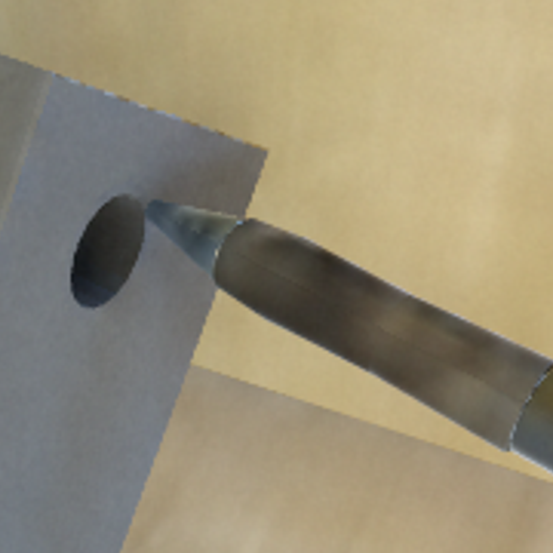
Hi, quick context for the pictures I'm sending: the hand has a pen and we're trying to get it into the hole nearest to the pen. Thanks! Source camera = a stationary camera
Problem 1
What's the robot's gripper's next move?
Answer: Tilt the pen's rear end 5 degrees up in the image, pivoting on its leading end. Shift the pen 6.9 mm down in the image. Then guide it straight in.
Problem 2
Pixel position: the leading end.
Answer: (150, 208)
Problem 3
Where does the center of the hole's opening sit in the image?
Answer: (109, 251)
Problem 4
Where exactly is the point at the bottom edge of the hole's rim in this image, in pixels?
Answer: (85, 308)
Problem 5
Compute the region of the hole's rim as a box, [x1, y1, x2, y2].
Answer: [71, 193, 145, 308]
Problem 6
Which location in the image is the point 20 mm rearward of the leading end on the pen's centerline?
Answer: (285, 278)
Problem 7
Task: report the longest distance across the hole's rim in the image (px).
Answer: 124
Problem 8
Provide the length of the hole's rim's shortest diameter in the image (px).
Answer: 61
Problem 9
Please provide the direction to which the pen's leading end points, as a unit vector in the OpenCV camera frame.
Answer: [-0.74, -0.43, 0.52]
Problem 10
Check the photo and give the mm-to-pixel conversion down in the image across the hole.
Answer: 8.1
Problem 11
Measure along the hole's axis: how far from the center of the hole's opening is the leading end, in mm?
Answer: 2.0 mm
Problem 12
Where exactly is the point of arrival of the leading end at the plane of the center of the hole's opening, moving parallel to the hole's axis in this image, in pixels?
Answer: (137, 202)
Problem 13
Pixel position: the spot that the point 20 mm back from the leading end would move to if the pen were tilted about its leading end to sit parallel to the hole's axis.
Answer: (293, 266)
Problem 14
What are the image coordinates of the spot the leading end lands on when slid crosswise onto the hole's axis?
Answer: (122, 257)
